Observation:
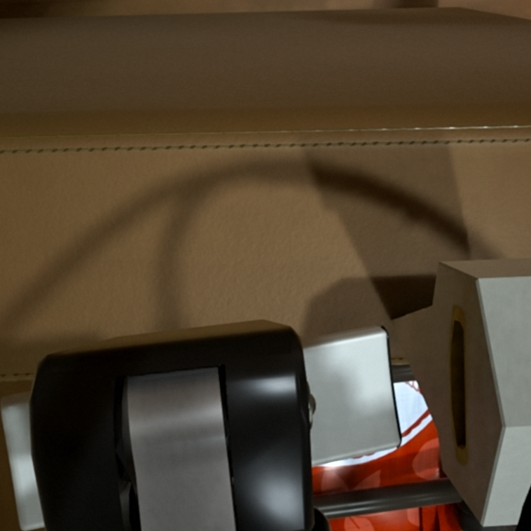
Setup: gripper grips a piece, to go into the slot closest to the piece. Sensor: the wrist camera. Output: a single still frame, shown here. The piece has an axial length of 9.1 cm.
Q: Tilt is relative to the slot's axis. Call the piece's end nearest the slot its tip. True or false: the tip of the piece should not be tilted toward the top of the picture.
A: True
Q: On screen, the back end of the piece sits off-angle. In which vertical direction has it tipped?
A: Down
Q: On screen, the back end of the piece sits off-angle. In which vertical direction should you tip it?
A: Up
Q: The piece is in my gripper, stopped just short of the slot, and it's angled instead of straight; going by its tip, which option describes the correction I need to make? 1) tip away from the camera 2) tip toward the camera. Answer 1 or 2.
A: 2
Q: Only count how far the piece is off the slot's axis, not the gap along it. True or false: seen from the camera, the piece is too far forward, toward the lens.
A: True
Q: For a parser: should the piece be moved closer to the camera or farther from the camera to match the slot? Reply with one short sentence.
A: It should be moved farther from the camera.
